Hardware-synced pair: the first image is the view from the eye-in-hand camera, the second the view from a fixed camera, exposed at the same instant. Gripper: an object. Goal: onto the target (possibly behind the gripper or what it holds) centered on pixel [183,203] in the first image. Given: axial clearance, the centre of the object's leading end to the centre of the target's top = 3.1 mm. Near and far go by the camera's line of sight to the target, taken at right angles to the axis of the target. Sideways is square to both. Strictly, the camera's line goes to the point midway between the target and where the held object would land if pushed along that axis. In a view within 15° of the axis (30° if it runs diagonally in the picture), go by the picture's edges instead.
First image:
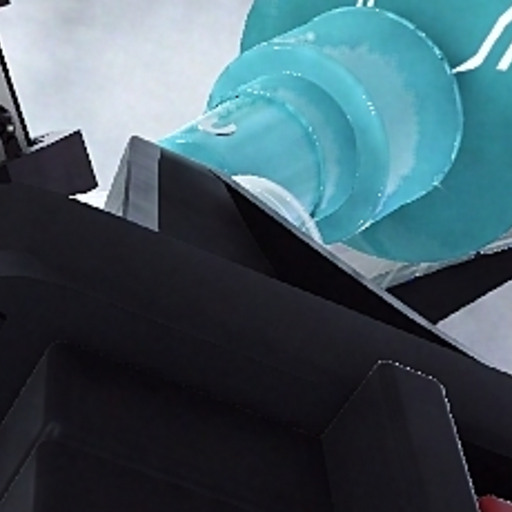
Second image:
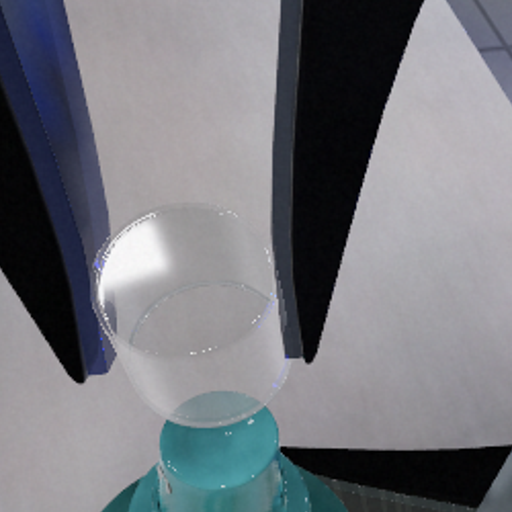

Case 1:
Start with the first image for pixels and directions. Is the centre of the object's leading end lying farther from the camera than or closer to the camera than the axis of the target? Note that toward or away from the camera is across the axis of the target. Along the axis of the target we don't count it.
Closer

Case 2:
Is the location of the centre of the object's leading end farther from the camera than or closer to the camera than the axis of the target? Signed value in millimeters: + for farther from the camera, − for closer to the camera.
-5

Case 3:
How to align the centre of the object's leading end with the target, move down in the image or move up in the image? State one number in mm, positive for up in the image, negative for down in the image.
+10

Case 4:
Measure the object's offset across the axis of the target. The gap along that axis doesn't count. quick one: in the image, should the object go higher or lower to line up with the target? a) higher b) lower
a

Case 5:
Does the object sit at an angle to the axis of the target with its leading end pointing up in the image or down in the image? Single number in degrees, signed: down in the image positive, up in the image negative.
+15.4
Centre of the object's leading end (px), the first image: (248, 276)
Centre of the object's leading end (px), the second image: (212, 352)
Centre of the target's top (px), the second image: (220, 436)
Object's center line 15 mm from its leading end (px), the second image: (197, 310)
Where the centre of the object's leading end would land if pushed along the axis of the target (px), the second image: (212, 365)
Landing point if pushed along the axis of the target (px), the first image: (264, 265)

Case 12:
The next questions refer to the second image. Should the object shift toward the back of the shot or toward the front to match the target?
Toward the front
